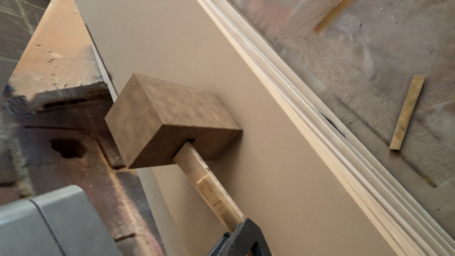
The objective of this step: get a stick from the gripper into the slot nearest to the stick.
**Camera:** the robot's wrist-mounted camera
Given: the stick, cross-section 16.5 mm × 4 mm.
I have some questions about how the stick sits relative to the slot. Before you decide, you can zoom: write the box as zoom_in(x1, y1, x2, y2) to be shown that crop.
zoom_in(150, 110, 270, 230)
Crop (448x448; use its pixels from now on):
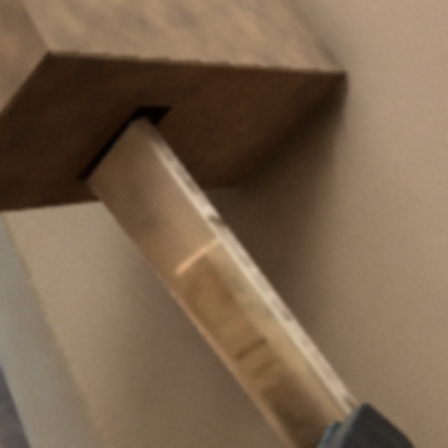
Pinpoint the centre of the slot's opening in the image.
[123, 143]
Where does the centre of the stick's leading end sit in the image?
[113, 144]
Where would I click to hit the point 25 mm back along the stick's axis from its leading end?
[199, 256]
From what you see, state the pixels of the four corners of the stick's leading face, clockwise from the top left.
[132, 119], [145, 114], [95, 167], [81, 173]
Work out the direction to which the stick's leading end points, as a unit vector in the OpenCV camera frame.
[-0.63, -0.76, 0.15]
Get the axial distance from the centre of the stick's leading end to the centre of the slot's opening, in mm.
2 mm
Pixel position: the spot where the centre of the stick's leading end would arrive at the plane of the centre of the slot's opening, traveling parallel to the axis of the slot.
[108, 135]
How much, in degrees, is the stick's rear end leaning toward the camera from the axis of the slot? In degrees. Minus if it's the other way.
-13.5
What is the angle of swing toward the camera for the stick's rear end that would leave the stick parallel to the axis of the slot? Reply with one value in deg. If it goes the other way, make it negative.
13.5
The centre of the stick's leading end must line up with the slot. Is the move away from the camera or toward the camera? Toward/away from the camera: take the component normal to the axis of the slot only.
Away
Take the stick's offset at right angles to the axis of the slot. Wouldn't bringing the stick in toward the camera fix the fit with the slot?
No
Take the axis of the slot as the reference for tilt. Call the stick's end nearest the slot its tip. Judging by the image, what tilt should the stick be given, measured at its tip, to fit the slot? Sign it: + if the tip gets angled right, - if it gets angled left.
7.2°
